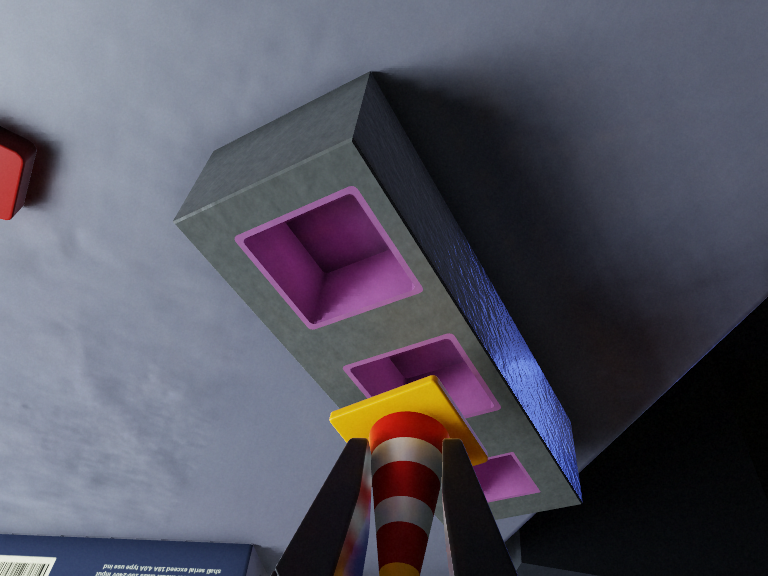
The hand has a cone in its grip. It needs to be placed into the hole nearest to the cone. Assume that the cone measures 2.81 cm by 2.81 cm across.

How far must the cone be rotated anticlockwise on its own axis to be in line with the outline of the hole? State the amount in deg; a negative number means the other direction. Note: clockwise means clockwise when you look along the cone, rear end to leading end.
-1.4
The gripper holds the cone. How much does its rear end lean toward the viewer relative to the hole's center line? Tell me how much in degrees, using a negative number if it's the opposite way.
8.0
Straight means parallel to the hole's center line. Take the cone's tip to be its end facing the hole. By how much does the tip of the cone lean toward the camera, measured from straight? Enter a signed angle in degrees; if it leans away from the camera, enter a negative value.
-8.0°
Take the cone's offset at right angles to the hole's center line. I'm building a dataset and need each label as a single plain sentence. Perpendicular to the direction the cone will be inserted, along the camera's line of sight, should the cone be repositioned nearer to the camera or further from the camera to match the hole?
It should be repositioned further from the camera.
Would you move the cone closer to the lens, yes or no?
No
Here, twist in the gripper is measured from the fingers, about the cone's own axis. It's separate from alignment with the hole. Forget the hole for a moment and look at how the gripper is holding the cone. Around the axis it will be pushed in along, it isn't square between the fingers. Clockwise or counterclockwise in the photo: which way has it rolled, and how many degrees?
counterclockwise, 25.2 degrees
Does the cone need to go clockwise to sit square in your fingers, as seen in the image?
Yes
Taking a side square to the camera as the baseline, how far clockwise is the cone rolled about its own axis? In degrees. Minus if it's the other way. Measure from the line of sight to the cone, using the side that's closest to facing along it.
-31.6
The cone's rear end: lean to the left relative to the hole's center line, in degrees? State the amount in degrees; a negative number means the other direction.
-0.2
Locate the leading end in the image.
(409, 432)
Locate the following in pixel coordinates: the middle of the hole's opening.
(422, 388)
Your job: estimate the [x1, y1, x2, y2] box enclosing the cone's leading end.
[328, 372, 489, 485]
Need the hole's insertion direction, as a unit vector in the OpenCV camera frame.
[0.09, -0.66, 0.75]
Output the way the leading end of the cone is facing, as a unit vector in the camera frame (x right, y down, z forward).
[0.09, -0.55, 0.83]
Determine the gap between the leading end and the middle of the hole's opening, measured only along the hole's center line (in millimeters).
20 mm
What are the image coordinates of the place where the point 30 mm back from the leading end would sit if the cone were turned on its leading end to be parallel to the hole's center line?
(400, 555)
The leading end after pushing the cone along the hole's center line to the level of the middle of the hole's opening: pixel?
(414, 368)
